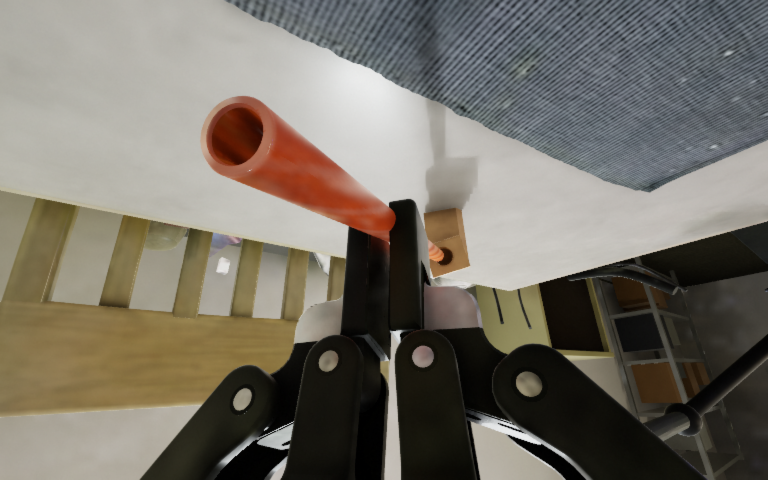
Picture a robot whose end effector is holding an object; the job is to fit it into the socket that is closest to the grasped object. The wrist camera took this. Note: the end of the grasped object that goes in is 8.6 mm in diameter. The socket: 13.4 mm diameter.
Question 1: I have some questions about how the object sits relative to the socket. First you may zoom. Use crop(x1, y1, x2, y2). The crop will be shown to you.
crop(370, 210, 470, 310)
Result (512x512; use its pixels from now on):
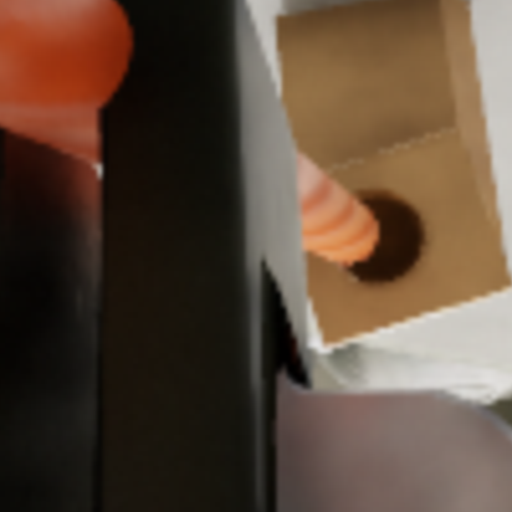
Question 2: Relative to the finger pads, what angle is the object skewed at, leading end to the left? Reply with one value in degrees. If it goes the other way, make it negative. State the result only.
-0.7
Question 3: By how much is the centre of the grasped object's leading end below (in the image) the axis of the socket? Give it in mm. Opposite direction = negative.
-0.5
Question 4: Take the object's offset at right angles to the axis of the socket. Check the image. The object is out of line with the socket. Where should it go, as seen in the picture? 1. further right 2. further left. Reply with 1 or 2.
1
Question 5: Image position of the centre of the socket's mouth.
(374, 235)
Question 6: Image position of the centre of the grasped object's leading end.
(347, 232)
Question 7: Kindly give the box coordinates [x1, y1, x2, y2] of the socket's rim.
[326, 187, 423, 283]
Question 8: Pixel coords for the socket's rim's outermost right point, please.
(423, 235)
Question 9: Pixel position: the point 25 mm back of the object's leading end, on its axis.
(329, 221)
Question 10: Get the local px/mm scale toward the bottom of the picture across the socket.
7.2
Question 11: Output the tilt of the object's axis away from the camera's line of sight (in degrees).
6.0
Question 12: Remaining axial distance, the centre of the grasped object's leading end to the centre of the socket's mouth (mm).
Can't tell exactly from nearly end-on: probably 0 to 19 mm. A side view would settle it.
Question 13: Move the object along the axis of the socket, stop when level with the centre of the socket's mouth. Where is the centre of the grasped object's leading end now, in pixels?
(348, 232)
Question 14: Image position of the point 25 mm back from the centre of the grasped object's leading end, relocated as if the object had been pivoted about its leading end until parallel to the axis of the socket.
(334, 223)
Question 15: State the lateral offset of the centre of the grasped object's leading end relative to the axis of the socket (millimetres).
3.7
